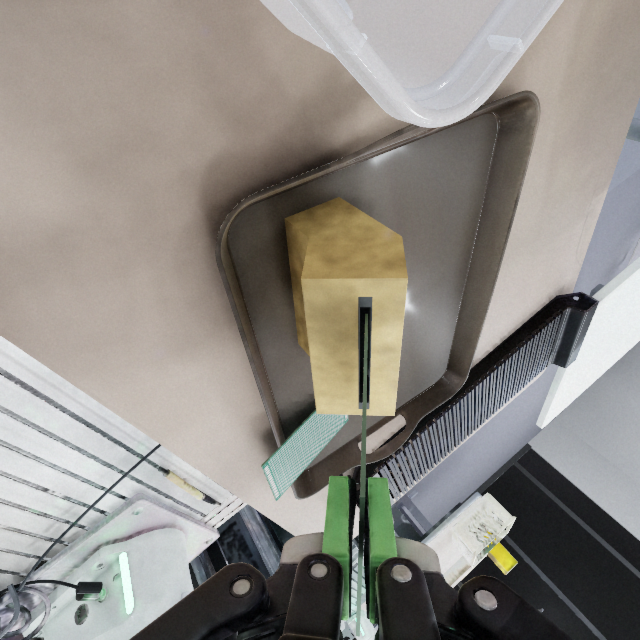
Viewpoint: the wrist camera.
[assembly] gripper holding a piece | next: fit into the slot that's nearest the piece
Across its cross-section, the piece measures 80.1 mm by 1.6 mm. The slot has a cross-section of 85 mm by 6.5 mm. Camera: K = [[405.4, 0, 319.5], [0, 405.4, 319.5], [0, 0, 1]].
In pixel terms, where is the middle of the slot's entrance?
(364, 360)
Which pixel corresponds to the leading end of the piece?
(364, 372)
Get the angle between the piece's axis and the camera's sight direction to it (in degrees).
35 degrees
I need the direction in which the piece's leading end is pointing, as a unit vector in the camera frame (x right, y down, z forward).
[0.11, -0.47, 0.88]
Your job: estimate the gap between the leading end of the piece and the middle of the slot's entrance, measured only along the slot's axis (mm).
9.5 mm
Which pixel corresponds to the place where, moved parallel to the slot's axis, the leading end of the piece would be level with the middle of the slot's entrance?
(364, 361)
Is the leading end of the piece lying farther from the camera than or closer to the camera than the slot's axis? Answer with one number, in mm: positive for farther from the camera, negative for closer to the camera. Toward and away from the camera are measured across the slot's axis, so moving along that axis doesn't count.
0.8
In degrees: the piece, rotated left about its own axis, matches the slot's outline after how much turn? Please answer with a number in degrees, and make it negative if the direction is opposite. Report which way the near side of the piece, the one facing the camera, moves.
1
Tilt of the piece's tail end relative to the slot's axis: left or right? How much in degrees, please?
left, 1 degree
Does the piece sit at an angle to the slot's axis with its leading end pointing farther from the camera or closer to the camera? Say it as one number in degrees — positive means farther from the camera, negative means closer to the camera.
13
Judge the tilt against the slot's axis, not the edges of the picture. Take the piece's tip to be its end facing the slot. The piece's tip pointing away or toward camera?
away
